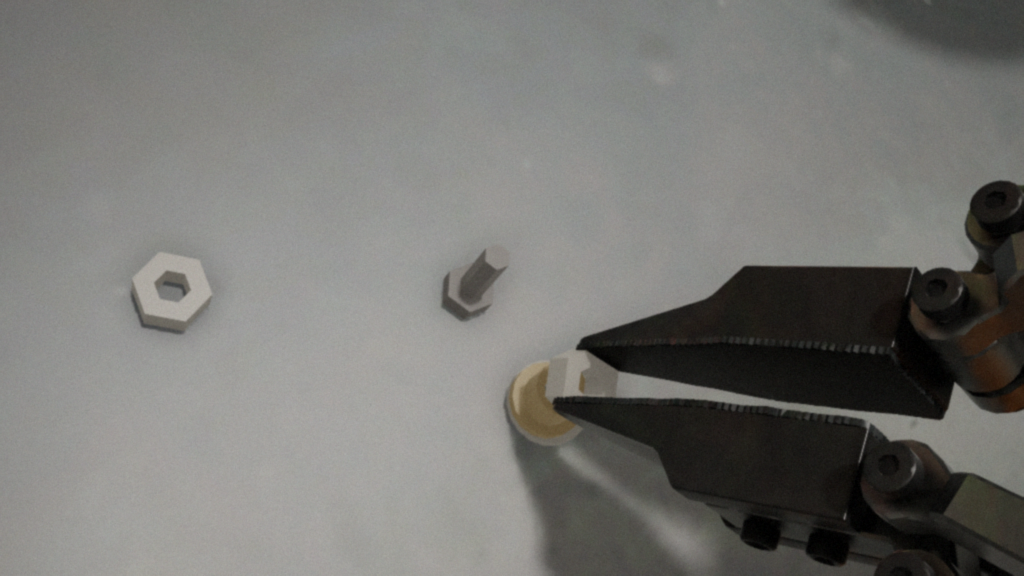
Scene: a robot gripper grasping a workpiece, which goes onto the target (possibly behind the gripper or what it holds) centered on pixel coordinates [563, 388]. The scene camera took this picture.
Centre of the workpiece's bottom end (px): (573, 383)
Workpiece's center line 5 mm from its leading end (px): (591, 383)
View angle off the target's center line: 28°
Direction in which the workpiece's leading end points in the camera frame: [-0.58, 0.07, 0.81]
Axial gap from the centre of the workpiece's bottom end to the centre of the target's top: 4.8 mm
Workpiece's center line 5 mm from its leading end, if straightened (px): (584, 375)
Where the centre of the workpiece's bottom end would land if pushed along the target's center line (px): (562, 390)
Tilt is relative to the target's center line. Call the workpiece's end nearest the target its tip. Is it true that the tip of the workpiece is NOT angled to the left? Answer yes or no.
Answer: no
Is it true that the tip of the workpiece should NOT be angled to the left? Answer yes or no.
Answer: yes
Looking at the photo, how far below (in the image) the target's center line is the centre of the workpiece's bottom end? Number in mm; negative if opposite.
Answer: +0.3
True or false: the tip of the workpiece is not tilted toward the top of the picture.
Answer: False
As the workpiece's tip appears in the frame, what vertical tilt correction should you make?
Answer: Tip tilted down
